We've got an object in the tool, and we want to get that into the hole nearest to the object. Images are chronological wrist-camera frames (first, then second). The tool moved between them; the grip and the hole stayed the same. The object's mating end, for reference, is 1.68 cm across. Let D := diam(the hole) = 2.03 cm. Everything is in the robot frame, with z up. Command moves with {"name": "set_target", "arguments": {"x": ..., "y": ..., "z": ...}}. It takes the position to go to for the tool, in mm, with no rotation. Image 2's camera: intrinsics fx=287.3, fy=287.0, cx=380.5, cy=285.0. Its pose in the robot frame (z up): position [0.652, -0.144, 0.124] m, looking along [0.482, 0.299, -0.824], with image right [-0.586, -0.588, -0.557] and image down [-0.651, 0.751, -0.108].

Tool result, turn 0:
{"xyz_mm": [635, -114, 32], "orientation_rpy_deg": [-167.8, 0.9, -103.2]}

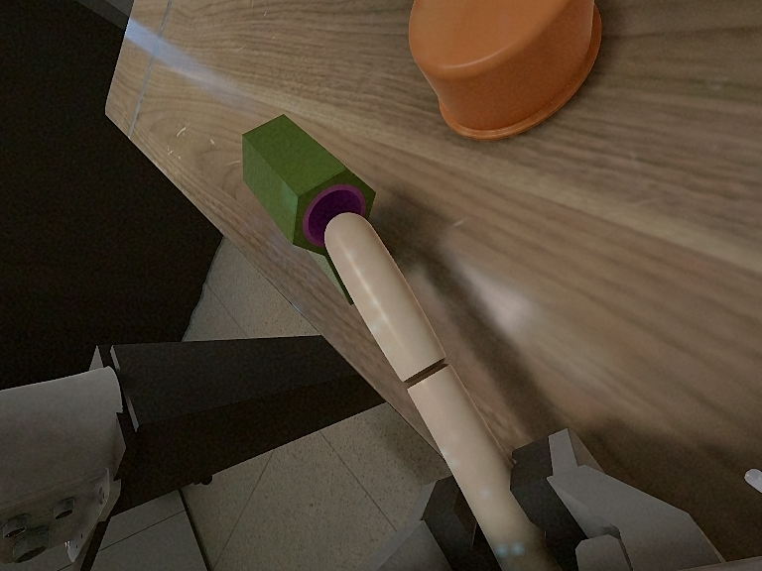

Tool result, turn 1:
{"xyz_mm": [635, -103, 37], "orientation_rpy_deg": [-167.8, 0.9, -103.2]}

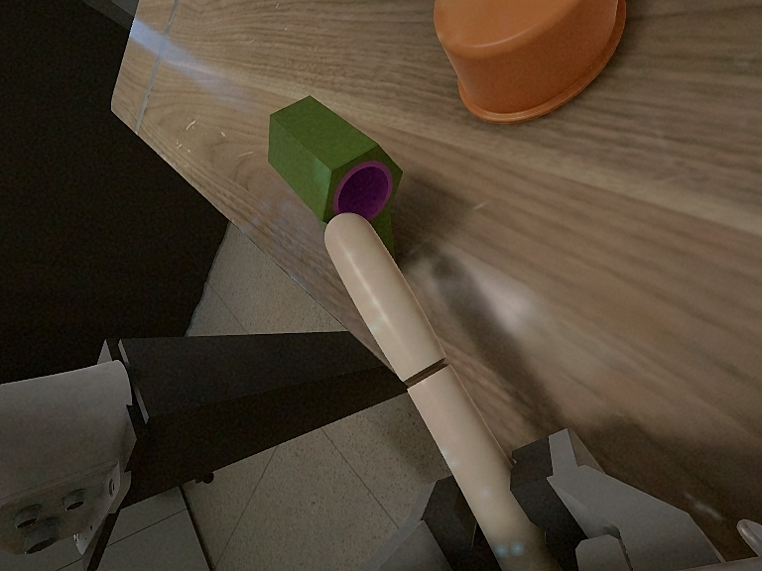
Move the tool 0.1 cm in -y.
{"name": "set_target", "arguments": {"x": 635, "y": -104, "z": 37}}

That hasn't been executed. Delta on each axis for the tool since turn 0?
[0, 11, 5]
